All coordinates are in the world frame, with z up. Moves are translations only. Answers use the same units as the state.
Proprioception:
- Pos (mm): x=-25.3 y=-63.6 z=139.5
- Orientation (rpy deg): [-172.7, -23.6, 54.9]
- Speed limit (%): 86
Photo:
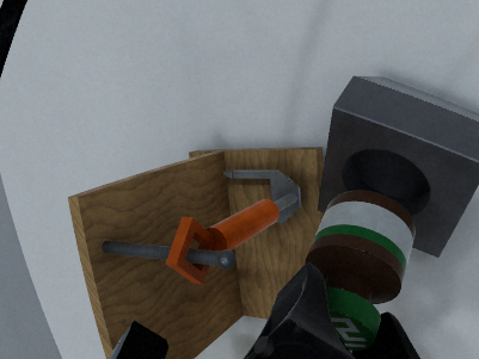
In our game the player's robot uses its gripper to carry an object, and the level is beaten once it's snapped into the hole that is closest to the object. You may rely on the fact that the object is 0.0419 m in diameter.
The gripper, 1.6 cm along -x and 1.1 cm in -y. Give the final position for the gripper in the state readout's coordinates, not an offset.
x=-41.3 y=-74.6 z=139.5
